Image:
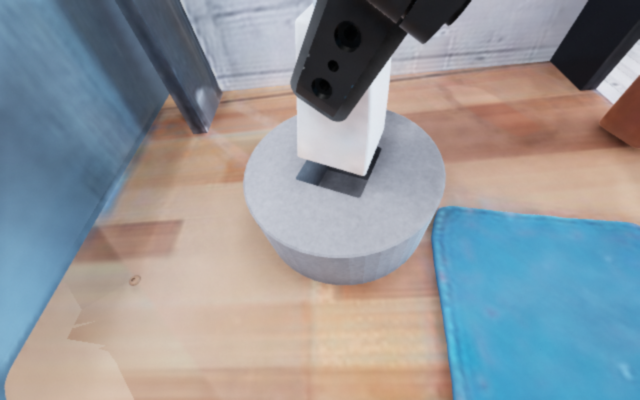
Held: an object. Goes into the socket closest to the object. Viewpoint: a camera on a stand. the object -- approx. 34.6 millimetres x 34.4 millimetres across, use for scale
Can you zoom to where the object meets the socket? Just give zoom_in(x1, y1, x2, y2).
zoom_in(270, 90, 420, 240)
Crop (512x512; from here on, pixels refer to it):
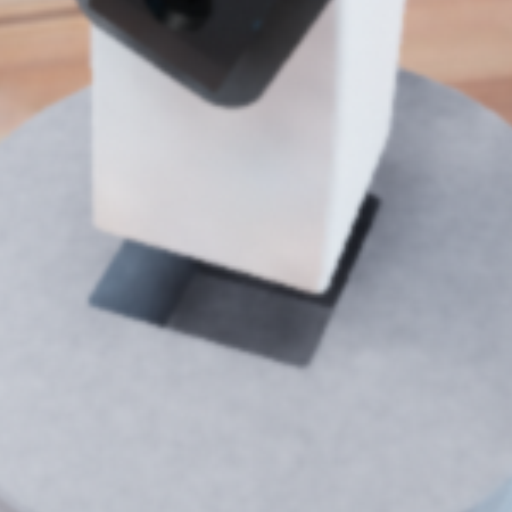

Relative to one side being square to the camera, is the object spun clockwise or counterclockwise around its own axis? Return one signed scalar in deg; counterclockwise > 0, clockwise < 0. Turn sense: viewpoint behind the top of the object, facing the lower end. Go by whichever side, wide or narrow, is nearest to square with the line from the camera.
-17

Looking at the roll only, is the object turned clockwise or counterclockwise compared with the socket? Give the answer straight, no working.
counterclockwise

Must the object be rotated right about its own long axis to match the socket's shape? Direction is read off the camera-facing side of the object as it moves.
no

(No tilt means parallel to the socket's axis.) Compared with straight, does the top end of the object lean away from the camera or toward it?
toward

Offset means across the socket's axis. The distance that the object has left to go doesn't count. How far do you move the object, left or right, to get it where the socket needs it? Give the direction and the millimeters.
2.0 mm left

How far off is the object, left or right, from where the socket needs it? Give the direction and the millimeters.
2.0 mm right

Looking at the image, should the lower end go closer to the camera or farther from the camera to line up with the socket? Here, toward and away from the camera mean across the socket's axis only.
closer

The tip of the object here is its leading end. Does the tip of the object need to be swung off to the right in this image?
Yes.

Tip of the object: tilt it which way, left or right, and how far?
5° to the right

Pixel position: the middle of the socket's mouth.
[237, 249]

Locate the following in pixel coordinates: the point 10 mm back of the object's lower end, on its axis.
[248, 126]

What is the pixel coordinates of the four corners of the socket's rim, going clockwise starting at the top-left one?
[179, 152], [383, 197], [308, 370], [84, 304]

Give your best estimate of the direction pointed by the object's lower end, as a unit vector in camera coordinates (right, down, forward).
[0.03, 0.53, 0.85]

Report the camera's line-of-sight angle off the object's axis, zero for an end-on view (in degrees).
45°

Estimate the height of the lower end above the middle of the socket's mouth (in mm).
9.6 mm

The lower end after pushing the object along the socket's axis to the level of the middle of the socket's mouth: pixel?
[248, 225]

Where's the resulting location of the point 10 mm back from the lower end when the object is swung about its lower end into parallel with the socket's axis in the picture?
[242, 124]
